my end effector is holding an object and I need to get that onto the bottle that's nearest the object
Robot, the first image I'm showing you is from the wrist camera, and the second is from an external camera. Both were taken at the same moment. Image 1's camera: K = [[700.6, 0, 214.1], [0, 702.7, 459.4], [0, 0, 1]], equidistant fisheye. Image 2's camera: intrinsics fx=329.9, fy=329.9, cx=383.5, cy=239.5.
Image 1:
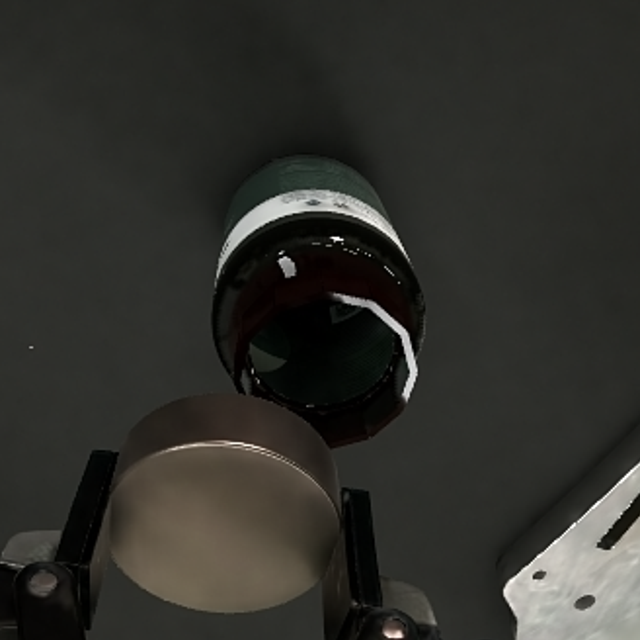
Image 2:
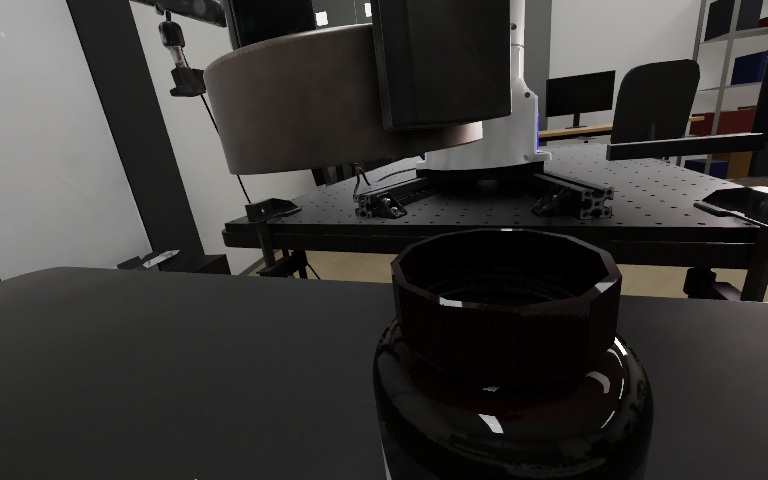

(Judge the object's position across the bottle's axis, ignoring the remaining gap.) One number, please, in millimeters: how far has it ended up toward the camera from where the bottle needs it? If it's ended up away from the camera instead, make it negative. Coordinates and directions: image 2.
-3.0 mm

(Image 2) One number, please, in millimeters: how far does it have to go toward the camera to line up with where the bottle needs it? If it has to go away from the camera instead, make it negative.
+3.0 mm

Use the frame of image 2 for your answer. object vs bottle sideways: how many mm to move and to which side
29.1 mm, right
